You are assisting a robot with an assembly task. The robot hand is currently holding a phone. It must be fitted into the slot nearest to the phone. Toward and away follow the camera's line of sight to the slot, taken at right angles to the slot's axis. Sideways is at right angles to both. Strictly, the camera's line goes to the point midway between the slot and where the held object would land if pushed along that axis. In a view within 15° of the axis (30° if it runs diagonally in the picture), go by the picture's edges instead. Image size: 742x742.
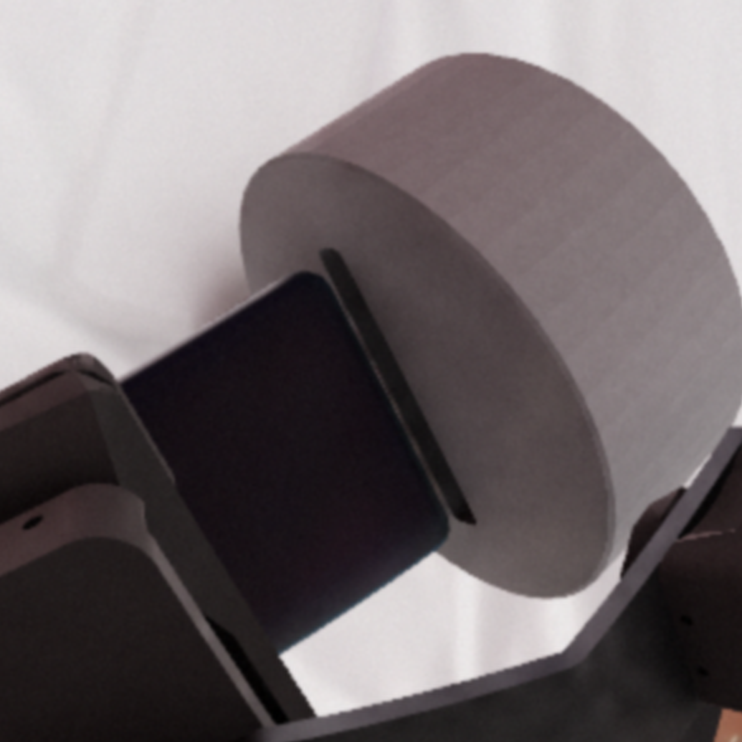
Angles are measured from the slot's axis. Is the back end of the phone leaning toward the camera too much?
No
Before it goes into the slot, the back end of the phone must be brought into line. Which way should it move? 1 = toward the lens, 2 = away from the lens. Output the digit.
1
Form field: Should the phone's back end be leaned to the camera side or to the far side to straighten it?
The back end should be leaned 7.7° to the camera side.
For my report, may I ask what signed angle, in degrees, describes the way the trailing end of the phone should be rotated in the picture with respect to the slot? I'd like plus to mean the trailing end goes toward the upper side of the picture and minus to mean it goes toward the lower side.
-3.4°
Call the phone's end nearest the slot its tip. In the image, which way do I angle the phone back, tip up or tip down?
Tip up
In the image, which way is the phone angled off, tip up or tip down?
Tip down
